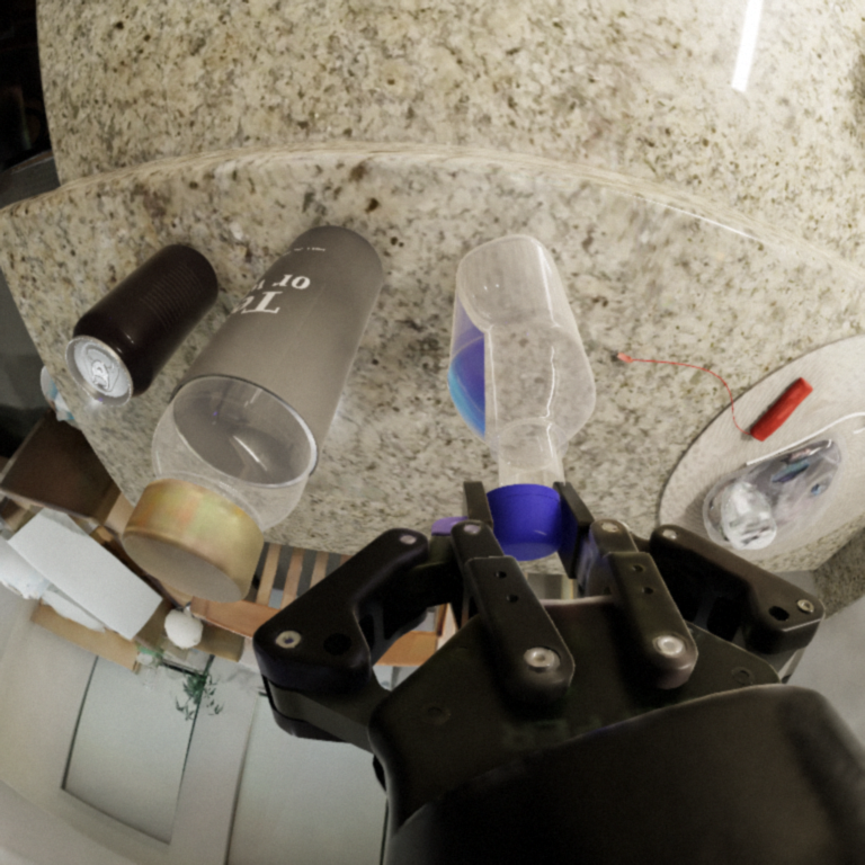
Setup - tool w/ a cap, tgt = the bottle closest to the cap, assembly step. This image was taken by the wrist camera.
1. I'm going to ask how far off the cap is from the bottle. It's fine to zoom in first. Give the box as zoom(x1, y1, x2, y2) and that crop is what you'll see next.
zoom(450, 440, 610, 600)
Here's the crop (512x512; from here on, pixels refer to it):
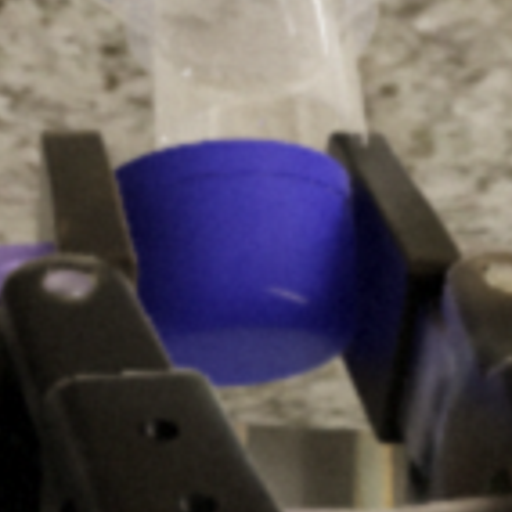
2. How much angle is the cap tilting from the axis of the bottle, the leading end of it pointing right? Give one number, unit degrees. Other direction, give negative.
-0.6
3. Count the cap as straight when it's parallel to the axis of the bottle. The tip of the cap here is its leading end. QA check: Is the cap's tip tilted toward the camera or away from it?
The tip is tilted 11.8° toward the camera.
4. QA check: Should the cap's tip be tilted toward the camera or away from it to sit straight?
The tip should be tilted 11.8° away from the camera.
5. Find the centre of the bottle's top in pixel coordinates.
(261, 153)
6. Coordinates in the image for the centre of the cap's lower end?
(221, 194)
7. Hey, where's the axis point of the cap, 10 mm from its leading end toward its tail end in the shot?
(226, 275)
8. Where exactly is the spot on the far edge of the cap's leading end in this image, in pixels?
(225, 241)
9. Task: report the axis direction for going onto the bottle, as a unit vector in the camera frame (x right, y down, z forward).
[0.08, -0.71, 0.70]
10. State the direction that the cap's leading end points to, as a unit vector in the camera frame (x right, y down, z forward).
[0.03, -0.84, 0.54]
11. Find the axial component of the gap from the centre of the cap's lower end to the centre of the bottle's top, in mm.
5.4 mm
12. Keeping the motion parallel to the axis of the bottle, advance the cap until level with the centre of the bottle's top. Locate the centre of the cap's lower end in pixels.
(219, 157)
